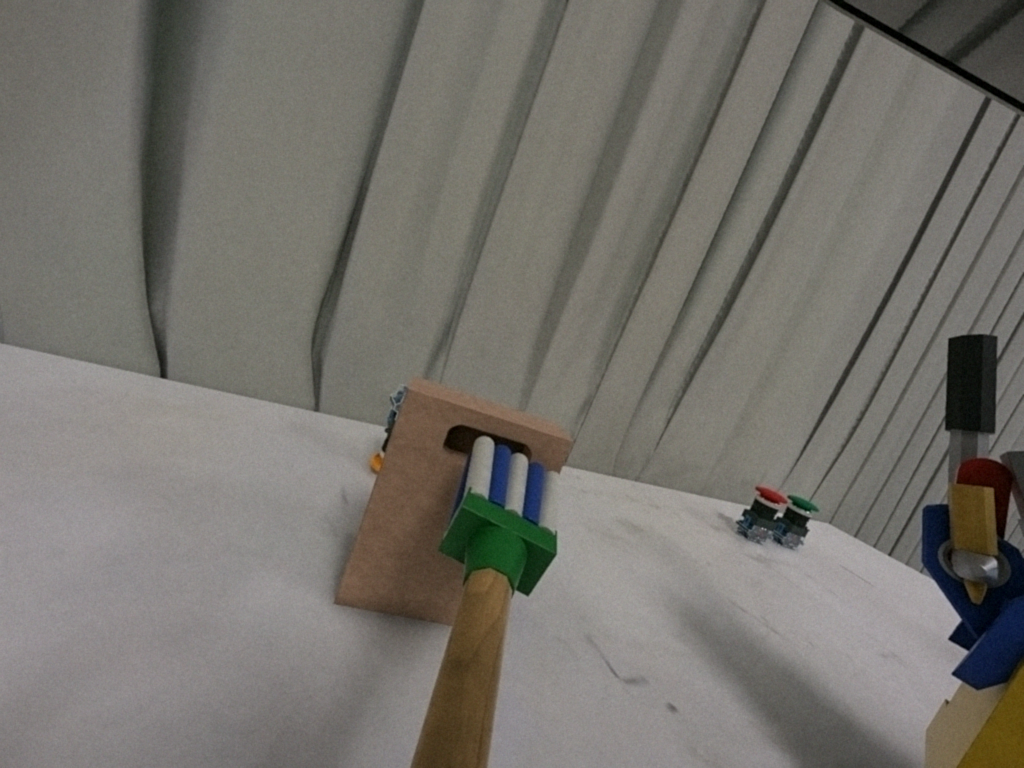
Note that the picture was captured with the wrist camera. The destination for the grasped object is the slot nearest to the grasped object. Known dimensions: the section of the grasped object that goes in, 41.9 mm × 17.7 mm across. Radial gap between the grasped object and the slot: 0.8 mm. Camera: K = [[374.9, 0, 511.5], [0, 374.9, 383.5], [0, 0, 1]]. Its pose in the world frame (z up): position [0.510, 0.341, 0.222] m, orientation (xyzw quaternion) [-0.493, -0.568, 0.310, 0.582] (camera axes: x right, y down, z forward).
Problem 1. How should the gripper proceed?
Tilt the grasped object's tail end 16° right, pivoting on its leading end. Roll it 6° counterclockwise, as seen from its tail end. Move the grasped object 9 mm left and 3 mm towards the camera. Then guide it straight in.

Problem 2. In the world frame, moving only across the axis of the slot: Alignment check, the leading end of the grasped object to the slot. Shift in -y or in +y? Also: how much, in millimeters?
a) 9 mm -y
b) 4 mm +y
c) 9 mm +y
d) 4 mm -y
a

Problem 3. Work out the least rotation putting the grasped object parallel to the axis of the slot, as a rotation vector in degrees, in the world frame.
[0, -9, 13]

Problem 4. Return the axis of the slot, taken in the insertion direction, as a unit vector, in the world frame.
[-1.00, 0.00, 0.00]

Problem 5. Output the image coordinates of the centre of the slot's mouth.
(487, 452)

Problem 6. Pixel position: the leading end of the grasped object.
(514, 468)

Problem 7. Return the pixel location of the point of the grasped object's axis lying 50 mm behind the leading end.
(497, 545)

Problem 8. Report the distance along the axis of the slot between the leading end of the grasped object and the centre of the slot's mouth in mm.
19 mm

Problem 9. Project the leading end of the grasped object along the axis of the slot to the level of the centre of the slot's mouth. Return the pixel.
(507, 451)
